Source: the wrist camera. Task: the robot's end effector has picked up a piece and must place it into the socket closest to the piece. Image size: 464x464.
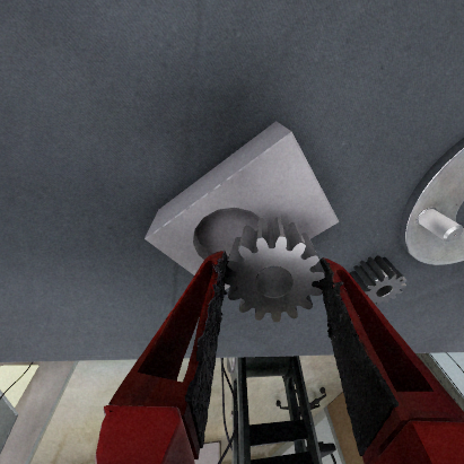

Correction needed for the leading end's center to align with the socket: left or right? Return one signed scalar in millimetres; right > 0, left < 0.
-20.2
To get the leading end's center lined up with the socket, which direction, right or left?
left
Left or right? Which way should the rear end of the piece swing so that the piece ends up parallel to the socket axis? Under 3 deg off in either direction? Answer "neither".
right
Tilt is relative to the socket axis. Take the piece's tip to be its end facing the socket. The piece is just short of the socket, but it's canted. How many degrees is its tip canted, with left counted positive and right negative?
-8°
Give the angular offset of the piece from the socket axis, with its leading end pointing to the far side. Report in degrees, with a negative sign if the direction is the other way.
16
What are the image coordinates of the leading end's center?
(271, 254)
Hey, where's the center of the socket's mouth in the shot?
(232, 240)
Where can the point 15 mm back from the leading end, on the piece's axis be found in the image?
(273, 269)
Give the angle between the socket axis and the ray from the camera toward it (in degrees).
37 deg
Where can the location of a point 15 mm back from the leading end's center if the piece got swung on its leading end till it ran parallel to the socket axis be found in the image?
(278, 276)
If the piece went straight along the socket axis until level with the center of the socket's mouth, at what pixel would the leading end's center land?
(265, 235)
